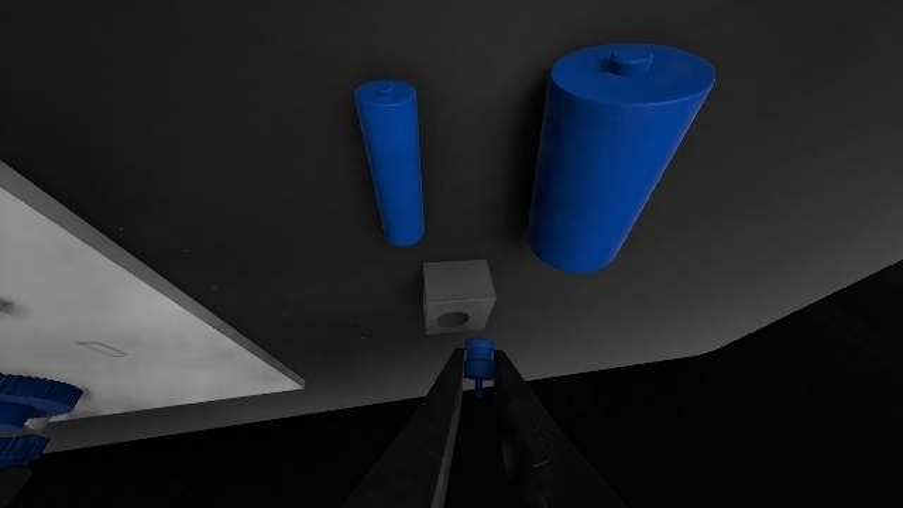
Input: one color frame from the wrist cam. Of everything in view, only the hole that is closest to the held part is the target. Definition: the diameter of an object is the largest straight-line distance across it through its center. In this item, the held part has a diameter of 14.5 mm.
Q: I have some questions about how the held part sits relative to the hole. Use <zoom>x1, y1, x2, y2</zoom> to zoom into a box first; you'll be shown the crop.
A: <zoom>400, 260, 550, 410</zoom>
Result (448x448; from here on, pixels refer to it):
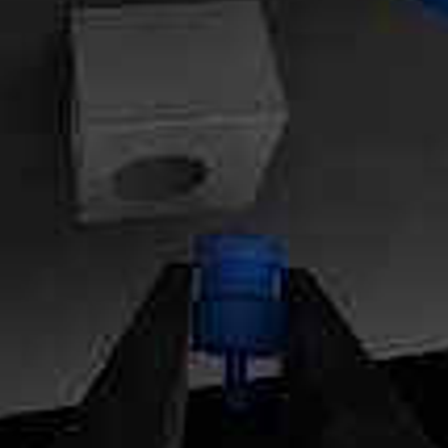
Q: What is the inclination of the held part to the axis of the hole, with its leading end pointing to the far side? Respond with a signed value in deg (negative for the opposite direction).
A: -7
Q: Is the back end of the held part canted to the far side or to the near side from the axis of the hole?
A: Far side
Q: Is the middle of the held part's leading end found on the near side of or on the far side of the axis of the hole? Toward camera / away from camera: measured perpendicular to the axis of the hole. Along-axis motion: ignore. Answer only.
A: Near side
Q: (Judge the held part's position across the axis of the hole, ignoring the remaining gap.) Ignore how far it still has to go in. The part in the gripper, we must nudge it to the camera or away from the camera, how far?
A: Away from the camera, 4 mm.
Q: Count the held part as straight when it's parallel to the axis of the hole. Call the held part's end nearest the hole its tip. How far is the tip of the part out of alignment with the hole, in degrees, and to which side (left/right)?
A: 12 degrees, right
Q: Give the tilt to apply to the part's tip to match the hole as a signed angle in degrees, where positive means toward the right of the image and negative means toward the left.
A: -12°
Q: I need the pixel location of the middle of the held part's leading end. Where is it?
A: (237, 244)
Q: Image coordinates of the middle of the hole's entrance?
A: (158, 179)
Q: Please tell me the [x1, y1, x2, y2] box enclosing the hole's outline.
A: [108, 155, 207, 201]
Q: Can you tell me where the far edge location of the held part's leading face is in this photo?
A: (238, 255)
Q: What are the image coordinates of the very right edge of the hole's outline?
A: (207, 170)
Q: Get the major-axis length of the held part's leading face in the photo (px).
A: 96
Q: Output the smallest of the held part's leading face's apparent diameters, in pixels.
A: 23
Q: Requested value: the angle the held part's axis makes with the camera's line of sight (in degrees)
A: 77
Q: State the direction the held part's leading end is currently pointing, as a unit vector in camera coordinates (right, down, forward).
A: [0.07, -0.86, 0.51]
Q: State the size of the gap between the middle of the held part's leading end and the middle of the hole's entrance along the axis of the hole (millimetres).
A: 14
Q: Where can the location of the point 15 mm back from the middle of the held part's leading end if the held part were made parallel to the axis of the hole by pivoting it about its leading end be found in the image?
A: (258, 348)
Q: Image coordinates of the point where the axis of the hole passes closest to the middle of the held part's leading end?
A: (170, 264)
